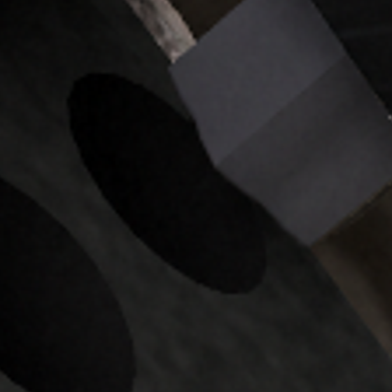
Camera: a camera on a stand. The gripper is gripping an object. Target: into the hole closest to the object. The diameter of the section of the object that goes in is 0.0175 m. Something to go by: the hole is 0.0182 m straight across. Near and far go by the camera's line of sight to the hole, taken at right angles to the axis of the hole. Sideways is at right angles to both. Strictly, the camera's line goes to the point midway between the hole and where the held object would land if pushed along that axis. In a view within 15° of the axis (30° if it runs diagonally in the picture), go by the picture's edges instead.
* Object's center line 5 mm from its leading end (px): [309, 105]
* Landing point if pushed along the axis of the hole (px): [198, 199]
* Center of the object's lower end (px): [255, 151]
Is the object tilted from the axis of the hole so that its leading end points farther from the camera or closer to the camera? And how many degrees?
5 degrees closer
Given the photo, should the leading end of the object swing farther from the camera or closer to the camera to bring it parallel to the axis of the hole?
Farther
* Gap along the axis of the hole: 5.6 mm
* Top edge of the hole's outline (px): [79, 77]
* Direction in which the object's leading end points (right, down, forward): [-0.71, 0.58, 0.39]
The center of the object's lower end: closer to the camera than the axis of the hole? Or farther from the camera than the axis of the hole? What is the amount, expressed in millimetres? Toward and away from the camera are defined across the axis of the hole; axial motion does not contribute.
1.9 mm farther
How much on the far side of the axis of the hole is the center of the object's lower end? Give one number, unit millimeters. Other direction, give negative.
+1.9
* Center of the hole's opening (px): [168, 183]
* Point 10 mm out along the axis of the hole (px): [272, 95]
